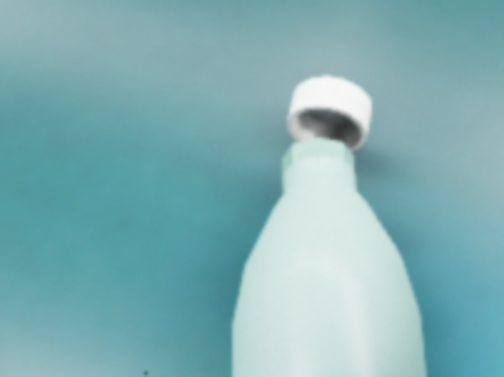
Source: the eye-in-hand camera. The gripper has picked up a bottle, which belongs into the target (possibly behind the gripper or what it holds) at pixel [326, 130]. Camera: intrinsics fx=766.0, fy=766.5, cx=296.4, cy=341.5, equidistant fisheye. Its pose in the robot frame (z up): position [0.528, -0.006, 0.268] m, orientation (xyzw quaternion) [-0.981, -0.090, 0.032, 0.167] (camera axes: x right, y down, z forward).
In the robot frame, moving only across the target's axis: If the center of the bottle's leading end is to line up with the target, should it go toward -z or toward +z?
-z

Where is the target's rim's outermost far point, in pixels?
[322, 149]

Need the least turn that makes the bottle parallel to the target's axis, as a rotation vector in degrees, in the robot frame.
[0, 0, -13]

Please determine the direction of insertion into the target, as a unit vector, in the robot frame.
[0.00, 1.00, 0.00]

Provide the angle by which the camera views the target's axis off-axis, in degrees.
55

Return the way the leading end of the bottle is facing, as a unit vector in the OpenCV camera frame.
[-0.03, -0.94, 0.34]

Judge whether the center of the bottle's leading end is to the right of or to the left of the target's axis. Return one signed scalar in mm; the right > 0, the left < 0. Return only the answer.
-1

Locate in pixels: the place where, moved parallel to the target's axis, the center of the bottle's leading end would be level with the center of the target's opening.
[326, 117]

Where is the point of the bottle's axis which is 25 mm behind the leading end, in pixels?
[321, 218]

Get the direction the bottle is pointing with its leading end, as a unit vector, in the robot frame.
[-0.22, 0.98, 0.00]

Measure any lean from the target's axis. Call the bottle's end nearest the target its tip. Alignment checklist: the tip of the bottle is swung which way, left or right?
left

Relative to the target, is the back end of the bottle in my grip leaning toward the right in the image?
Yes

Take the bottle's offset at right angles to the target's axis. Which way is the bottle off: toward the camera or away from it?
Toward the camera, 8 mm.

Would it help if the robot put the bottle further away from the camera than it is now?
Yes

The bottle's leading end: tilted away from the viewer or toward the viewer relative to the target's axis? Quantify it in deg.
2° away

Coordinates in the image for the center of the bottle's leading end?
[317, 157]

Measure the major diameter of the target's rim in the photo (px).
70

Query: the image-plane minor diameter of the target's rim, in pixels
39

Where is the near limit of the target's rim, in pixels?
[331, 110]

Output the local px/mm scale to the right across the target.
2.7
